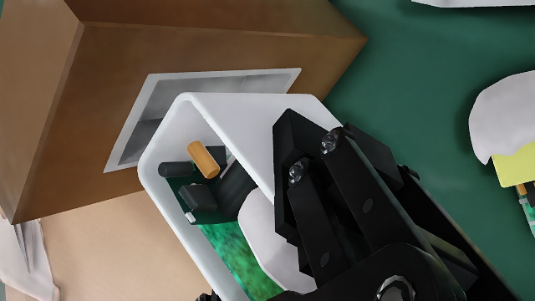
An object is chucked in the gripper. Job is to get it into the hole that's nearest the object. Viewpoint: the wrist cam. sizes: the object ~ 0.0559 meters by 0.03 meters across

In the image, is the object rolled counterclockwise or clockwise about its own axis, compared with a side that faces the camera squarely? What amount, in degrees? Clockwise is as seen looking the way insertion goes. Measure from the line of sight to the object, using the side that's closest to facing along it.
32.5 degrees counterclockwise
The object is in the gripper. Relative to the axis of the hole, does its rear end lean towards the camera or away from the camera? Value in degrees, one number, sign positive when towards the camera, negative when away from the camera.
1.1
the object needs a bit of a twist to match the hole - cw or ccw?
ccw
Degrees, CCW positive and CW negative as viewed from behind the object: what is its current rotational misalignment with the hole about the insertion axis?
-4.3°
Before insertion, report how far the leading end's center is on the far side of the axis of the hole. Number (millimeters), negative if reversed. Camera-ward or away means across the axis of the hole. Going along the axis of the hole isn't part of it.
-3
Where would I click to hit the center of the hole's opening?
(213, 115)
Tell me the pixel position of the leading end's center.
(230, 124)
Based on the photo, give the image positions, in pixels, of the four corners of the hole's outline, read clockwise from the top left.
(157, 80), (293, 72), (249, 137), (116, 165)
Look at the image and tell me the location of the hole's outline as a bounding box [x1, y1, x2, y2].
[116, 72, 293, 165]
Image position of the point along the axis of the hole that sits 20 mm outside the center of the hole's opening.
(252, 162)
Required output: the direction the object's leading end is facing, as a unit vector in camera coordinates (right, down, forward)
[-0.60, -0.71, 0.37]
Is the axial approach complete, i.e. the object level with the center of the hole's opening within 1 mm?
no
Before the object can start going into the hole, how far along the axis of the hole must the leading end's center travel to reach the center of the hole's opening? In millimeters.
7 mm
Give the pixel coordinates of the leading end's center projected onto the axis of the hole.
(227, 131)
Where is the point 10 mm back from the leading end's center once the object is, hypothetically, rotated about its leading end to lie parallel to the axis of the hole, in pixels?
(250, 148)
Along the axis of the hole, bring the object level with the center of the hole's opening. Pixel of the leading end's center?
(215, 107)
